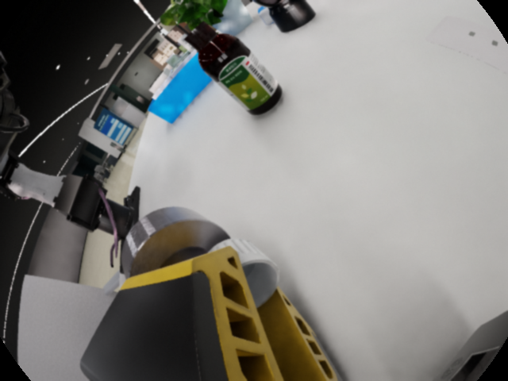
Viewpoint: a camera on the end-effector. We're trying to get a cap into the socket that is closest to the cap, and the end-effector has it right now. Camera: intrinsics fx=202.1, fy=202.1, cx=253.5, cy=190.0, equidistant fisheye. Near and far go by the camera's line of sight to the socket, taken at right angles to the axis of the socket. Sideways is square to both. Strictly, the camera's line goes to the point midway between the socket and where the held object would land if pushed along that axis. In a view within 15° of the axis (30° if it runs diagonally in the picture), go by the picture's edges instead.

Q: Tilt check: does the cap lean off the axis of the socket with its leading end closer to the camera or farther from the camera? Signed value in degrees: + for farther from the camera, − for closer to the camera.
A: 5
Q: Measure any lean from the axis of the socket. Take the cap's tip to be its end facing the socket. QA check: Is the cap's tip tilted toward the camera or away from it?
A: The tip is tilted 5° away from the camera.
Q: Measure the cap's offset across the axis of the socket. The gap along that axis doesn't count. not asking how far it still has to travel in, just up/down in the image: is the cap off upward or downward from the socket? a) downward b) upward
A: b
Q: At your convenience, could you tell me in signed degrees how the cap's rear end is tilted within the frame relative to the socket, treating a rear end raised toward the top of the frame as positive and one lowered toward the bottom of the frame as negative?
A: -13°
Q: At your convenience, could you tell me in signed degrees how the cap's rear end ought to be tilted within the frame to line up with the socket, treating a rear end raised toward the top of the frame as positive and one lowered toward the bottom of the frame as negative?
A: +13°
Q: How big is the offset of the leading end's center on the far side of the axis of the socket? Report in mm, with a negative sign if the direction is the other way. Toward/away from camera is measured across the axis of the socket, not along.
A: 9.6
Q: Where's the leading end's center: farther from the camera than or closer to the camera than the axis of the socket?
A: farther
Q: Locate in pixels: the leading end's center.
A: (230, 263)
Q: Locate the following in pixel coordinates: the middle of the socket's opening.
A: (188, 276)
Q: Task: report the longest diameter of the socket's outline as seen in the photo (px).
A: 65
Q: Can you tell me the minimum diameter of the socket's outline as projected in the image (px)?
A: 51
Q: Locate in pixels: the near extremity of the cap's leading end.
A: (213, 244)
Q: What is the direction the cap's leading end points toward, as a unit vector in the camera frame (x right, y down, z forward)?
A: [-0.47, -0.25, 0.85]
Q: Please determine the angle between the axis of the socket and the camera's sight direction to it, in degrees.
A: 41
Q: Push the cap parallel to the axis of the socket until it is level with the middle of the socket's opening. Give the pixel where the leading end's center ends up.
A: (225, 259)
